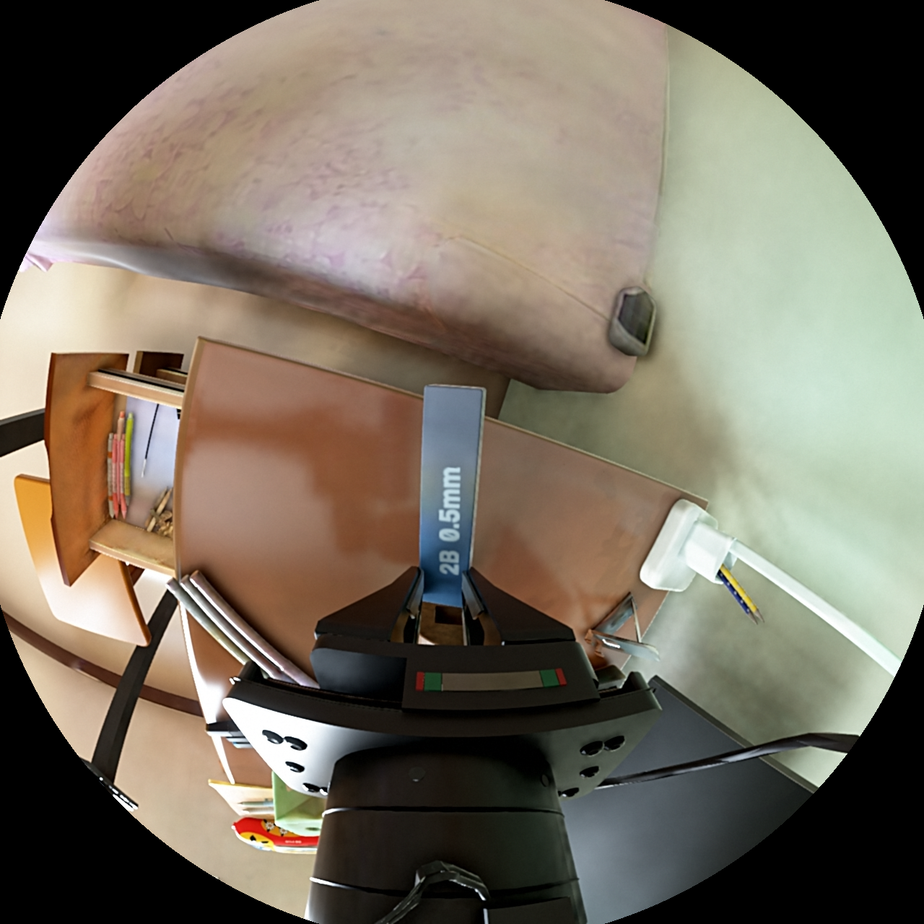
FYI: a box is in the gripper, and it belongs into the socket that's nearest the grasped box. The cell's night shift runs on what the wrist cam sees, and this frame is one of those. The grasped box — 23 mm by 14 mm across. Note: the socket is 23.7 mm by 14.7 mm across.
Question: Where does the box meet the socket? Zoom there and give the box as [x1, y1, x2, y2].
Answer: [320, 400, 590, 670]
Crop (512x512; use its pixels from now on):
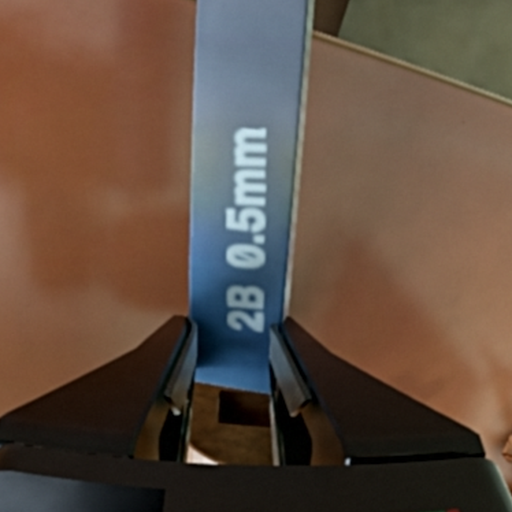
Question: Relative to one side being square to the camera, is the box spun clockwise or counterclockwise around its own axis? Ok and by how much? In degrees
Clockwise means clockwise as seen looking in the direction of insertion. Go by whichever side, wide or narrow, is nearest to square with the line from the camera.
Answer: 10° clockwise
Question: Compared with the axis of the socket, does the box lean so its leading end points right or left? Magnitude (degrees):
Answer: 1° right
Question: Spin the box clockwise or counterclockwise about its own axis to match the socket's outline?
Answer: counterclockwise
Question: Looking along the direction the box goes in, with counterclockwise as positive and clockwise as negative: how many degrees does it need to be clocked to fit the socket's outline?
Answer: 8°
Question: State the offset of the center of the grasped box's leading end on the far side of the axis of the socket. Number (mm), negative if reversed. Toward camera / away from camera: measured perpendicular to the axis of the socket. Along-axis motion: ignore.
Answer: -4.3
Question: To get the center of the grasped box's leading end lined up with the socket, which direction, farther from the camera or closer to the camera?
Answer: farther
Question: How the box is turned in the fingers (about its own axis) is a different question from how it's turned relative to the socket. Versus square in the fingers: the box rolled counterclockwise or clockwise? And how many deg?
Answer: 12° clockwise
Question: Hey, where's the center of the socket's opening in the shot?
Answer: (258, 409)
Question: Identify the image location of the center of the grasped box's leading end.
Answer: (237, 372)
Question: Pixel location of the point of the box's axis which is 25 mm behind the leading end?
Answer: (240, 294)
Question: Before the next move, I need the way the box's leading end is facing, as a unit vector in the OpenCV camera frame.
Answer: [-0.06, 0.96, 0.27]
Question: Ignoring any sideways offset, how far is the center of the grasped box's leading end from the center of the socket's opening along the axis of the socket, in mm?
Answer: 16.4 mm
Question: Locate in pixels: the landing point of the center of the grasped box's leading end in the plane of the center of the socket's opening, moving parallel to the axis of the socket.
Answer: (234, 417)
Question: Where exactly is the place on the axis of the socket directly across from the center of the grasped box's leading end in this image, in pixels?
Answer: (262, 365)
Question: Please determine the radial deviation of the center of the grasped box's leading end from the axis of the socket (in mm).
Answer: 8.0
